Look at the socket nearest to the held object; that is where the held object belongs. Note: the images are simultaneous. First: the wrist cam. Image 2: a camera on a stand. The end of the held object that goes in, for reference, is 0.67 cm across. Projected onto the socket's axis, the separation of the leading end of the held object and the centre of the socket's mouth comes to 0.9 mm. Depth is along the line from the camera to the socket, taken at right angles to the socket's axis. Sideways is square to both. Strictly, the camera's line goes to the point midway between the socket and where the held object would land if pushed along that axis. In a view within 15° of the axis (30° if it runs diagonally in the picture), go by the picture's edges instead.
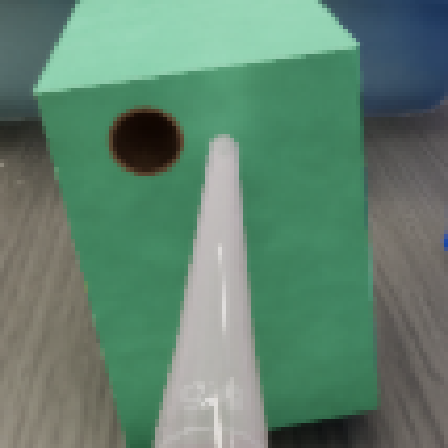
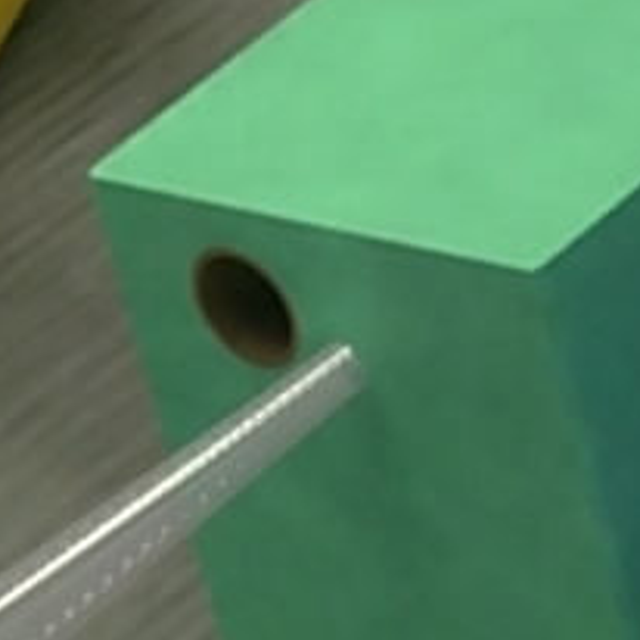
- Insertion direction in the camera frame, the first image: [-0.14, -0.40, 0.90]

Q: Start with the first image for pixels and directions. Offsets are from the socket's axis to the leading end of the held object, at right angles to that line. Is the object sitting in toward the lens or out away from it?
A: out

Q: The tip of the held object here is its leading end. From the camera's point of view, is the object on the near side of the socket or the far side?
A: The far side.

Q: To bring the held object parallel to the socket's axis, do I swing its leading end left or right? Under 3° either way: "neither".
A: Left

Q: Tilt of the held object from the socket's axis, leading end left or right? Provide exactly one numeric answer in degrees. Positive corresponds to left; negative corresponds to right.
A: -5.8
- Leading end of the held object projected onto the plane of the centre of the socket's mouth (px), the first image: (223, 144)
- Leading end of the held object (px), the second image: (348, 364)
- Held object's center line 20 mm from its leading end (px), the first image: (219, 246)
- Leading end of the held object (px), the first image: (223, 147)
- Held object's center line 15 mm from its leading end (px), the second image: (174, 498)
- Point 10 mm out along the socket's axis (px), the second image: (140, 393)

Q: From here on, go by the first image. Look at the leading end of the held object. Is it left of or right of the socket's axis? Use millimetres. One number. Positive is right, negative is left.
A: 8.8
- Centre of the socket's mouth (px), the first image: (146, 141)
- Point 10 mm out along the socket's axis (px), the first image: (144, 179)

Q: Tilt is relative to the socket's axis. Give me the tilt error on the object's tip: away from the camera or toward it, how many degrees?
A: Toward the camera, 3.3°
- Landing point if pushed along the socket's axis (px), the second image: (357, 356)
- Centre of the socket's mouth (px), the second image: (245, 308)

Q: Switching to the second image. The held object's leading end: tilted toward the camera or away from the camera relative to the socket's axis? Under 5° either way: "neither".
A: Toward
